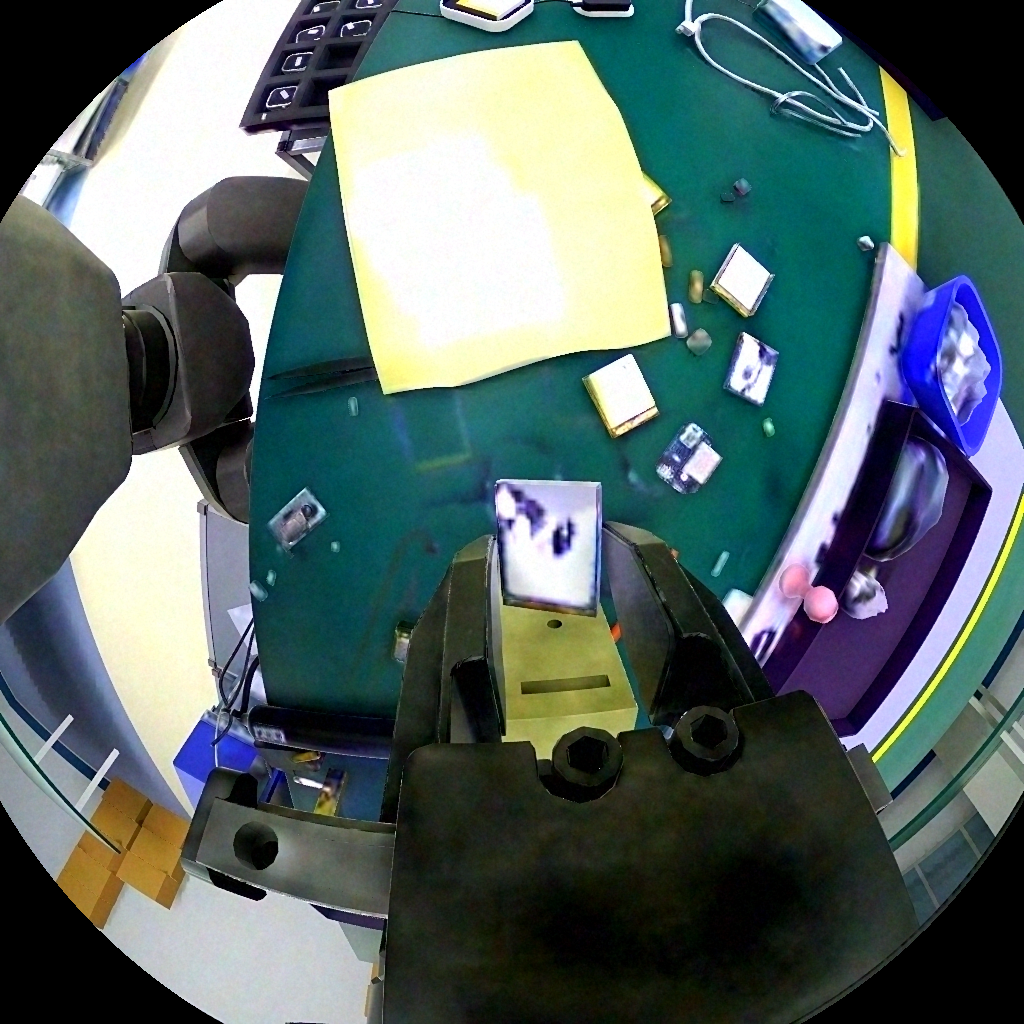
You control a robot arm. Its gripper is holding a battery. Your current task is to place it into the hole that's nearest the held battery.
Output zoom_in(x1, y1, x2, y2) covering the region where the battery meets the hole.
zoom_in(370, 420, 660, 710)
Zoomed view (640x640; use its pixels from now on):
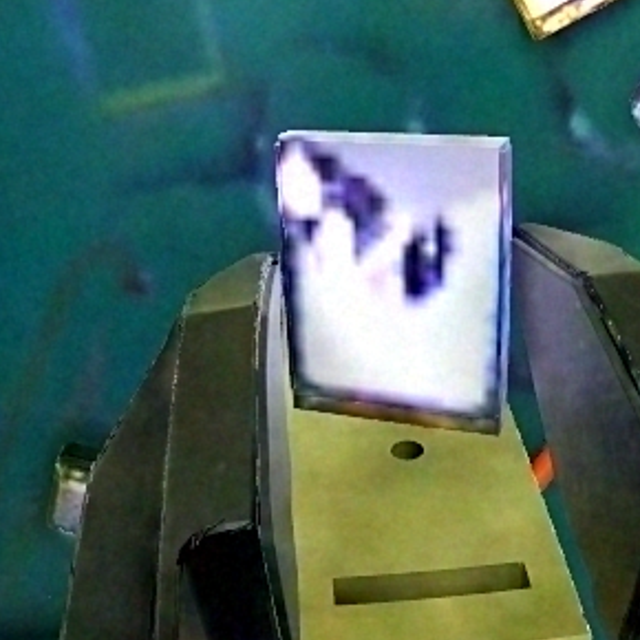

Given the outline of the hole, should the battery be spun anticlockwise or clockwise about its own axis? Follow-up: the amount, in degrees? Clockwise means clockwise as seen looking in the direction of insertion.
23° anticlockwise

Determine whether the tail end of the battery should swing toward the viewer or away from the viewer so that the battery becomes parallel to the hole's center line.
toward

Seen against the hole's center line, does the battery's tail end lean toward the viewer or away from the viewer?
away

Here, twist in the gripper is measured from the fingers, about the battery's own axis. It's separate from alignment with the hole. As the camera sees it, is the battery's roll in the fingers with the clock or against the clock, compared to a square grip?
with the clock

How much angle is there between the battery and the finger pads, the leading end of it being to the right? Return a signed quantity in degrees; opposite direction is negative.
-1

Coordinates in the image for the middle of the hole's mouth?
(431, 584)

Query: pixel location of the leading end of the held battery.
(396, 416)

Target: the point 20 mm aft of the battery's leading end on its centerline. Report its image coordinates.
(394, 269)

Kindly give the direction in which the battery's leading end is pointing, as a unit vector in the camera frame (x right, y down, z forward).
[0.05, 0.97, 0.25]

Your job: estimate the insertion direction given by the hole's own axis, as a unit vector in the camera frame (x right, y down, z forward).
[0.06, 0.93, 0.35]

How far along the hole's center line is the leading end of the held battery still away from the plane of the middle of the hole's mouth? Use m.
0.0312 m

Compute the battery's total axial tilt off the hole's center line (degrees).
6
